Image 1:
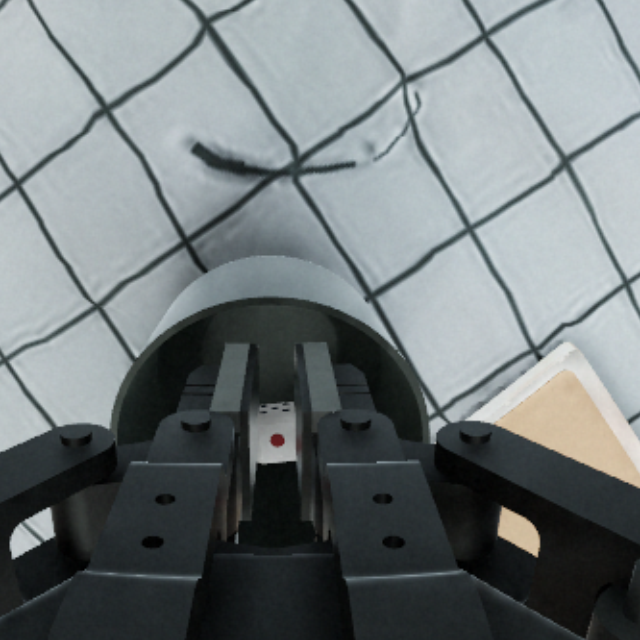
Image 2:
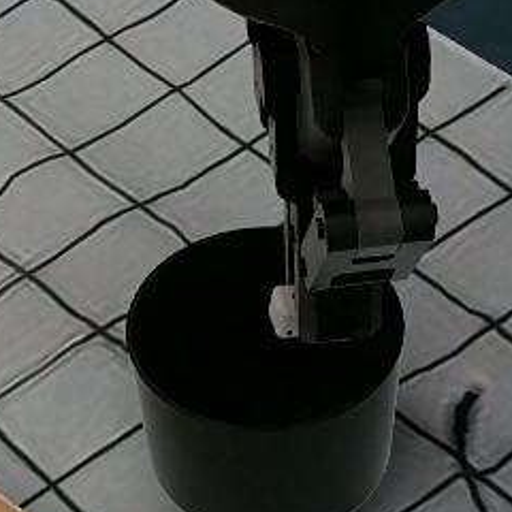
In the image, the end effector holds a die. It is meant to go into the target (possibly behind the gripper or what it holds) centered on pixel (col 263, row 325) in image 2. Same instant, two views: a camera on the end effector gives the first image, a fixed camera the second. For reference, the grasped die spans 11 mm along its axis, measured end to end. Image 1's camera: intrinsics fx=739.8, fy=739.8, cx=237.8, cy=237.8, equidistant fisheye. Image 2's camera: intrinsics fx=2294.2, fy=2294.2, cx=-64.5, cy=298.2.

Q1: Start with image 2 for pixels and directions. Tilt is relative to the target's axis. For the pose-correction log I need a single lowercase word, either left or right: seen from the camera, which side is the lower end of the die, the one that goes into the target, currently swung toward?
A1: left
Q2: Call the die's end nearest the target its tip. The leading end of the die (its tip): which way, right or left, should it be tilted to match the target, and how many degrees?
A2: Right, 9.2°
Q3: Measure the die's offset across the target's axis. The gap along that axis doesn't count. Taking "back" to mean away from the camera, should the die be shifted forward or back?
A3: back
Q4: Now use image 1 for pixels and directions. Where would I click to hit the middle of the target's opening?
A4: [269, 450]
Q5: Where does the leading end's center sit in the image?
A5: [277, 424]
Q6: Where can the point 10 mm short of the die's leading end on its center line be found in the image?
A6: [277, 438]
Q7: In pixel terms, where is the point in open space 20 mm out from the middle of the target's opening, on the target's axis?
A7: [269, 496]
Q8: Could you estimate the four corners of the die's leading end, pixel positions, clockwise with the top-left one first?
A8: [250, 404], [299, 399], [304, 444], [256, 449]
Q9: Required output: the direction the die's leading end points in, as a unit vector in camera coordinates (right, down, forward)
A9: [0.06, -0.05, 1.00]
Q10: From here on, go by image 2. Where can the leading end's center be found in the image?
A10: [291, 325]
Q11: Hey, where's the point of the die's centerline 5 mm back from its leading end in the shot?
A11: [294, 312]
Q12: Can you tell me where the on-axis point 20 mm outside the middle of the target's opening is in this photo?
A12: [261, 274]
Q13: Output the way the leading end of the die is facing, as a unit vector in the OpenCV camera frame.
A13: [-0.03, 0.70, 0.71]
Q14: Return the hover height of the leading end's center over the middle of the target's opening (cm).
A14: 0.07 cm
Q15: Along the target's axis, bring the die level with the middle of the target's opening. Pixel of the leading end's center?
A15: [291, 326]
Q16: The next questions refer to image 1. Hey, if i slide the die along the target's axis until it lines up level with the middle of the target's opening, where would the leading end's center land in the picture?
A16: [277, 423]
